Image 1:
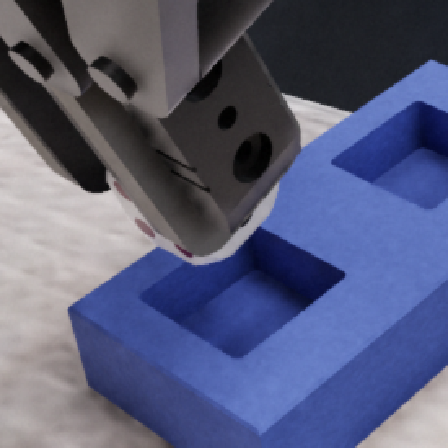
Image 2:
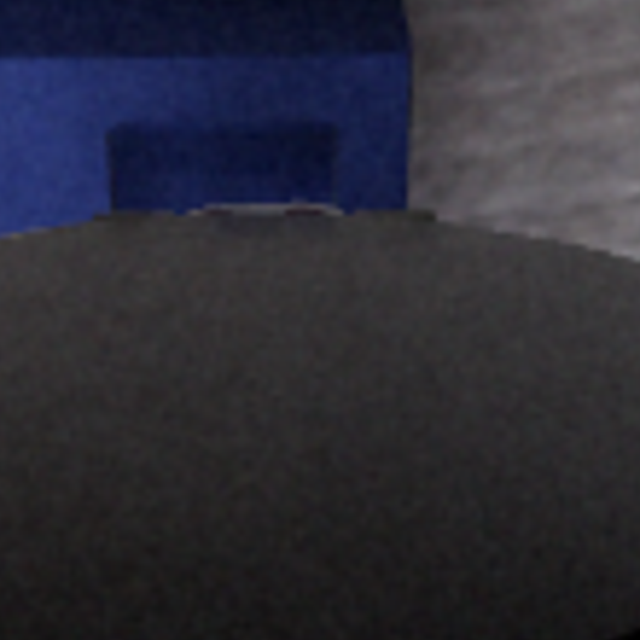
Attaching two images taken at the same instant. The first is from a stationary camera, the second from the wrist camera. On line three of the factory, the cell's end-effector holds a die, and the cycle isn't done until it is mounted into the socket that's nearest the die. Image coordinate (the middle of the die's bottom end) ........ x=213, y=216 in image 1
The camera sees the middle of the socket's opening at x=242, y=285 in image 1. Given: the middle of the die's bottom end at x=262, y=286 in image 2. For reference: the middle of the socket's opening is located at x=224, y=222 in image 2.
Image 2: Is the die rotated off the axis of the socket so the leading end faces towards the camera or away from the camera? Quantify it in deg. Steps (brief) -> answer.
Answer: If it were straight, the die would be seen about 34° from end-on
It's seen about 20° from end-on
Its rear end leans 34 - 20 = 14° towards the camera, so its leading end points away from the camera
Answer: away, 14°
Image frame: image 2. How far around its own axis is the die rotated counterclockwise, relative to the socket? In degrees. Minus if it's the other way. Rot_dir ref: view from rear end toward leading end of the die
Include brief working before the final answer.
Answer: Across its leading end, its midline runs from x=174, y=290 to x=351, y=283
Matched to the socket, that would run from x=174, y=288 to x=351, y=285
So it's rolled about 2° counterclockwise
Answer: 2
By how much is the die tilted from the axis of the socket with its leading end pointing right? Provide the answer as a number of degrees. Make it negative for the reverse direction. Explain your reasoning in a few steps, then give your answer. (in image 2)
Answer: Leading end at x=262, y=286
10 mm back along its center line: x=264, y=326
If it were straight, that would be at x=264, y=353
The difference has a component of 0.3 px left
At about 11.65 px/mm, that's 0.3 / 11.65 = 0.0 mm
Its rear end leans asin(0.0 / 10) = 0° that way
Answer: 0
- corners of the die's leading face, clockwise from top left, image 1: x=211, y=158, x=290, y=195, x=214, y=278, x=136, y=236
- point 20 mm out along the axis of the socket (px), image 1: x=221, y=172
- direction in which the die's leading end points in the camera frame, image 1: [0.24, 0.71, 0.66]
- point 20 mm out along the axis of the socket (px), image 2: x=225, y=348
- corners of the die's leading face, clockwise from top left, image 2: x=169, y=205, x=348, y=197, x=354, y=367, x=178, y=374
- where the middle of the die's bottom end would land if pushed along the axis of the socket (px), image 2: x=260, y=219
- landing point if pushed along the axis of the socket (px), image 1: x=225, y=277
